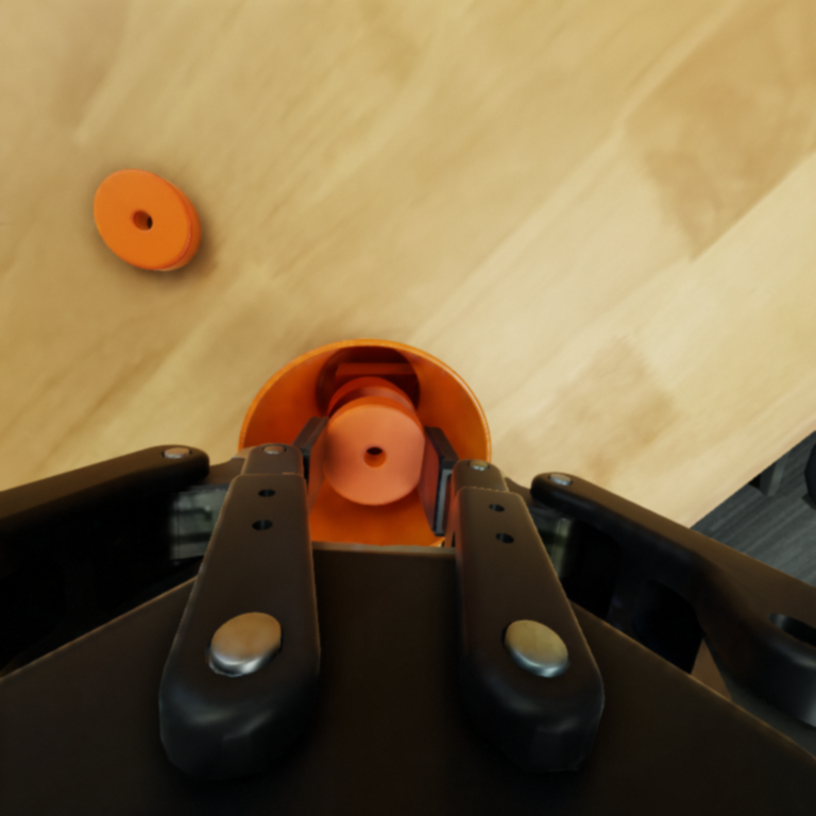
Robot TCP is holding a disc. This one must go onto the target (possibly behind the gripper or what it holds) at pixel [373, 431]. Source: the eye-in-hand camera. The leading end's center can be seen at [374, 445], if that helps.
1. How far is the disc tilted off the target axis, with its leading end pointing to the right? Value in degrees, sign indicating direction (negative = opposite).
+1
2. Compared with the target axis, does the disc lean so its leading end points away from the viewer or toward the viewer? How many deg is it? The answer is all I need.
away, 1°
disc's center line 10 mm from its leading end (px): [374, 457]
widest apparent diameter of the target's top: 95 px
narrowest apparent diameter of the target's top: 87 px
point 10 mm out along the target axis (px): [373, 441]
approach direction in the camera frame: [-0.11, -0.32, 0.94]
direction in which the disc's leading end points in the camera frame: [-0.09, -0.30, 0.95]
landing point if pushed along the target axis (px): [373, 431]
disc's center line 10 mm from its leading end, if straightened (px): [375, 457]
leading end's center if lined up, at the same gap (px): [373, 445]
